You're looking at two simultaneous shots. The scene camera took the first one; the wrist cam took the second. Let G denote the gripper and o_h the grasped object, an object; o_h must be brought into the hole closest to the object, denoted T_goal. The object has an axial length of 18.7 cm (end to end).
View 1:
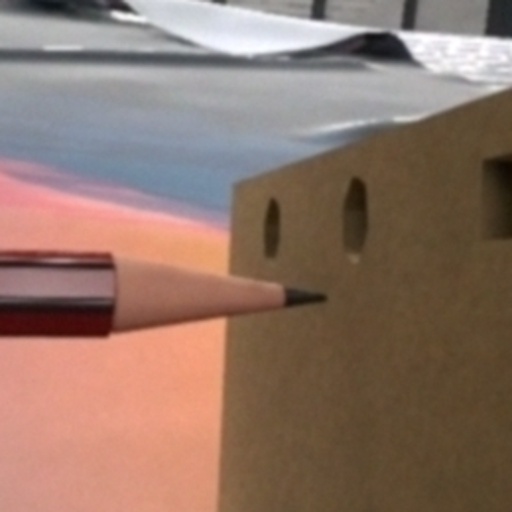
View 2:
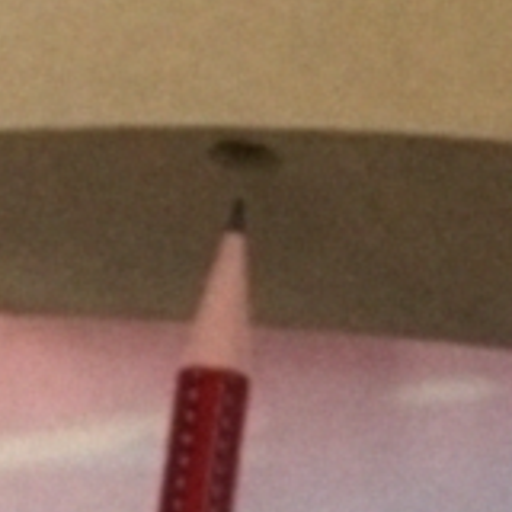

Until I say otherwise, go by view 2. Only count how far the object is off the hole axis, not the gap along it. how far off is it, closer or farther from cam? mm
farther, 7.3 mm
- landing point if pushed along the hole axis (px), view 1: (345, 298)
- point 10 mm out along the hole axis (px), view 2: (230, 250)
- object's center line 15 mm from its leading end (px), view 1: (157, 295)
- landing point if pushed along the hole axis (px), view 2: (242, 184)
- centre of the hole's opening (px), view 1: (354, 219)
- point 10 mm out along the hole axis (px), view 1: (244, 213)
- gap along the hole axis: 1.7 mm
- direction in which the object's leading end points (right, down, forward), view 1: [0.95, 0.06, 0.31]
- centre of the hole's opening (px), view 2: (244, 157)
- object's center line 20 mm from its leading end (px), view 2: (213, 384)
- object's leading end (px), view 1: (326, 297)
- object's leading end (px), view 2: (239, 199)
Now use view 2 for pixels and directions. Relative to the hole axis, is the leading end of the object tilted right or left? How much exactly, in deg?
0°
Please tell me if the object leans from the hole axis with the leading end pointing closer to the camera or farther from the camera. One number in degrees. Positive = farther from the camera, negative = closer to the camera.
-1
